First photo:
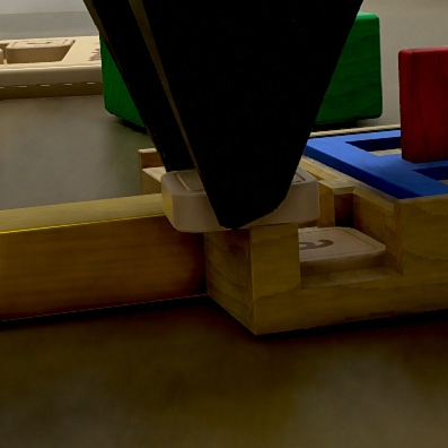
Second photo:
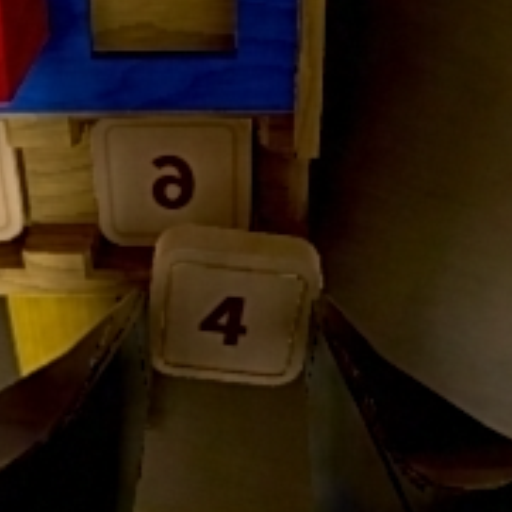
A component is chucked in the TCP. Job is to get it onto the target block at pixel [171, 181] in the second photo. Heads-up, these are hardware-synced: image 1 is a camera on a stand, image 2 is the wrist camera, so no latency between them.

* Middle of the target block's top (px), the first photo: [308, 244]
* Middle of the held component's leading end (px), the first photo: [240, 214]
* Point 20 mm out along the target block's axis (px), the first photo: [304, 148]
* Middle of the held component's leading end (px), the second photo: [231, 295]
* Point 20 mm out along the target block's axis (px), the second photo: [163, 244]
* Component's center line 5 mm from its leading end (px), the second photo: [230, 312]
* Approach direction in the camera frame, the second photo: [0.00, -0.52, 0.86]
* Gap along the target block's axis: 10 mm
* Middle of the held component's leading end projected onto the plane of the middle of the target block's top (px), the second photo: [231, 262]
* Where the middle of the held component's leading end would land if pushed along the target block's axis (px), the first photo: [243, 265]
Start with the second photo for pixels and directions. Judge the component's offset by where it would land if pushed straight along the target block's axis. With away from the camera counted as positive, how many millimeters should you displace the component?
-16 mm
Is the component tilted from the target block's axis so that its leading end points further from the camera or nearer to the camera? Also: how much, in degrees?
Nearer, 0.1 degrees
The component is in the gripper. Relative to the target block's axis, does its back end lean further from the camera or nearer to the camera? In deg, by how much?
Further, 0.1 degrees
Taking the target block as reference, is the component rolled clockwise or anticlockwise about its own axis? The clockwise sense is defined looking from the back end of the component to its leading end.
Clockwise
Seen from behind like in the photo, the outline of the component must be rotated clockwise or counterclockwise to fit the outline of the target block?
counterclockwise
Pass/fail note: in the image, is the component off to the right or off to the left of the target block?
Off to the right
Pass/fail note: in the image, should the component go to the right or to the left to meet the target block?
To the left
